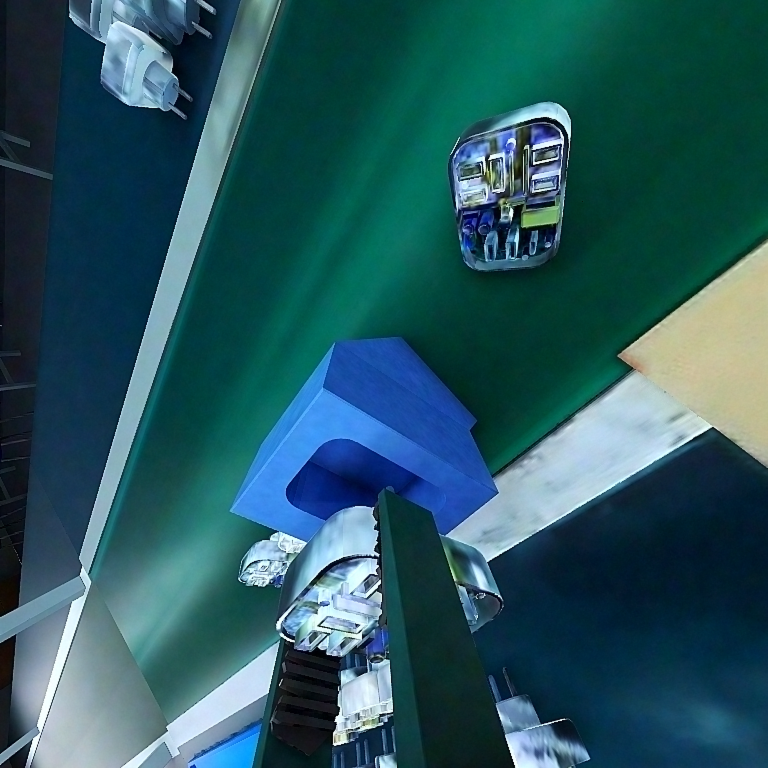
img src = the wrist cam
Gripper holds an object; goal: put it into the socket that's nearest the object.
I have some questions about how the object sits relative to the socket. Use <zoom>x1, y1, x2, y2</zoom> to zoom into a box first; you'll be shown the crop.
<zoom>200, 340, 520, 660</zoom>
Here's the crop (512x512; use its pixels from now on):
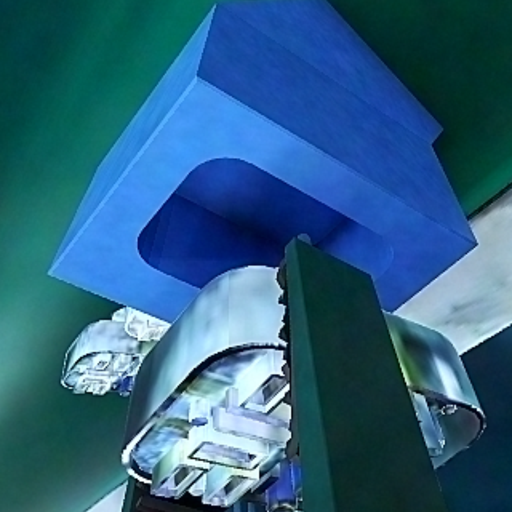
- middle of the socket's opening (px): (267, 252)
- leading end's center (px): (286, 253)
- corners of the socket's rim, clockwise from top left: (214, 142), (409, 251), (308, 336), (121, 254)
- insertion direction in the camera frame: [-0.04, -0.47, 0.88]
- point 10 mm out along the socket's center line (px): (267, 277)
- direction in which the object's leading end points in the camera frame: [-0.12, -0.46, 0.88]

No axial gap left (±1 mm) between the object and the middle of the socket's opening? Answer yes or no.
yes
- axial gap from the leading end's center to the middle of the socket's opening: 0.9 mm
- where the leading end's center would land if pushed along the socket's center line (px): (286, 251)
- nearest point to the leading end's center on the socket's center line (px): (267, 254)

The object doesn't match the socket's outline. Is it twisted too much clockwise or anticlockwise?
anticlockwise

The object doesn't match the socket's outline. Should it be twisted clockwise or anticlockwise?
clockwise

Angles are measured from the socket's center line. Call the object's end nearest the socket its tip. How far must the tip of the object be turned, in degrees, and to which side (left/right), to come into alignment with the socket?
5 degrees, right
